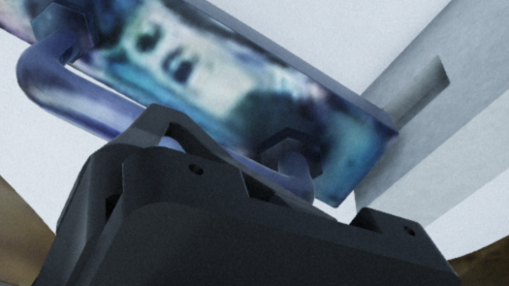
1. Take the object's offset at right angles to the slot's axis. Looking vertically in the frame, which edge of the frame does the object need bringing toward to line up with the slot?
The top edge
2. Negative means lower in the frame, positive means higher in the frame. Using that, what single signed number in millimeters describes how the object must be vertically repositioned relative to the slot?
+33 mm
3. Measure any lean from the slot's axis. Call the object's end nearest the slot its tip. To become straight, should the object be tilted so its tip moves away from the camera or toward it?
It should be tilted so its tip moves away from the camera.
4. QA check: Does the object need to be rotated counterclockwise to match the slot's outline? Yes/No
No
